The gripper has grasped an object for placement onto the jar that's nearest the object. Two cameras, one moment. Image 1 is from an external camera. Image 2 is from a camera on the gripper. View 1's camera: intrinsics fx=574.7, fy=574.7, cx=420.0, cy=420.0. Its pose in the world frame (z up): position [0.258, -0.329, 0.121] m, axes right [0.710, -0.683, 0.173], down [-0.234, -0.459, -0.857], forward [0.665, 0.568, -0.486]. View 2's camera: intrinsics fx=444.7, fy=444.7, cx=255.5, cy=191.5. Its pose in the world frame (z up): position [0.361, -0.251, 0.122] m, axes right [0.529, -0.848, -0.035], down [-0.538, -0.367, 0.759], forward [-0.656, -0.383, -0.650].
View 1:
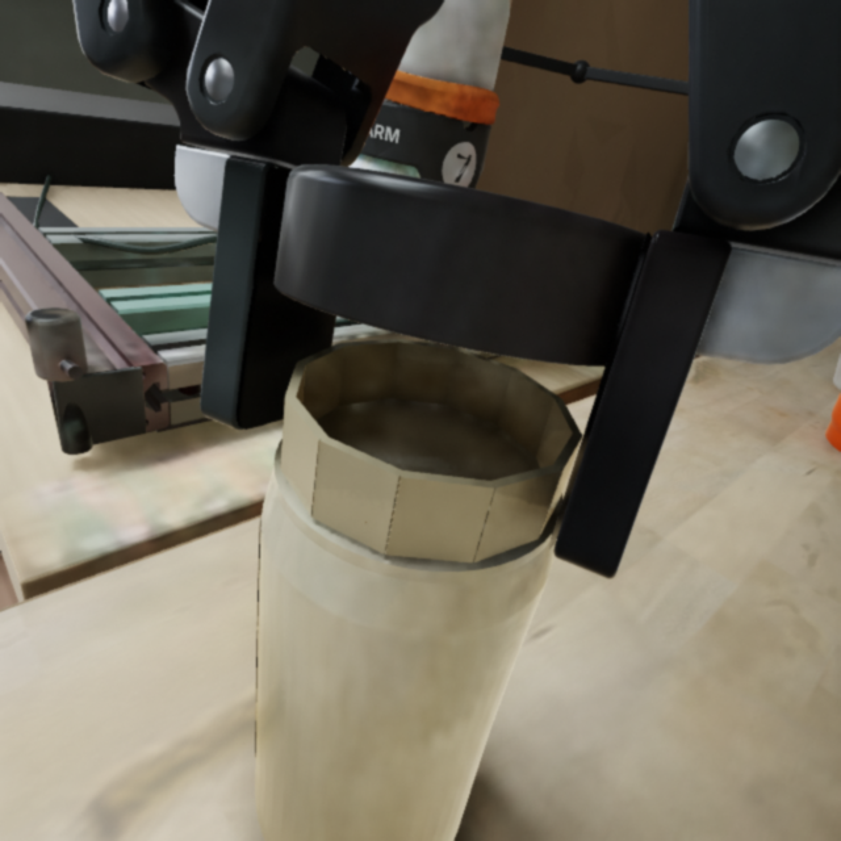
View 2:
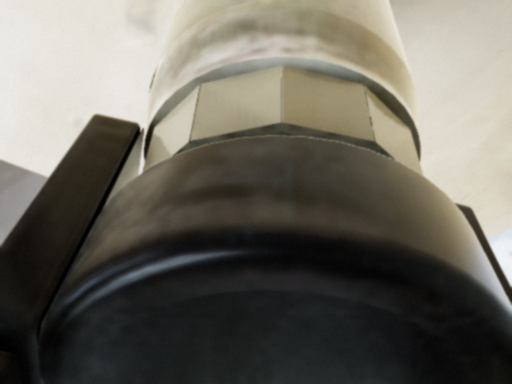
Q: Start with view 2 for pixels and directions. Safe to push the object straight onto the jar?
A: Not yet. Tilt the object's rear end 12.9° away from the camera, pivoting on its leading end. Move the object 2.1 mm away from the camera. Then push it straight on.
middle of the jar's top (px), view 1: (435, 397)
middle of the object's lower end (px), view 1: (451, 321)
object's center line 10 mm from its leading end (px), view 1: (468, 247)
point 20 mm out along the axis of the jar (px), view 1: (463, 262)
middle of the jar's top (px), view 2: (278, 234)
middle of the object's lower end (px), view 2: (277, 296)
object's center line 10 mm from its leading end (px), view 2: (277, 367)
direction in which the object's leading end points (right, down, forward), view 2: [0.05, -0.59, 0.80]
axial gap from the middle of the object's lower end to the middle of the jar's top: 11.2 mm
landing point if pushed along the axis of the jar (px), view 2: (278, 226)
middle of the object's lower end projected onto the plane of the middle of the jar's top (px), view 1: (436, 391)
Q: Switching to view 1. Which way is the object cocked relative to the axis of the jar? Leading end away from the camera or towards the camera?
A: towards
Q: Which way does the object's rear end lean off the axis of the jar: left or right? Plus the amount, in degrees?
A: 1.0° right
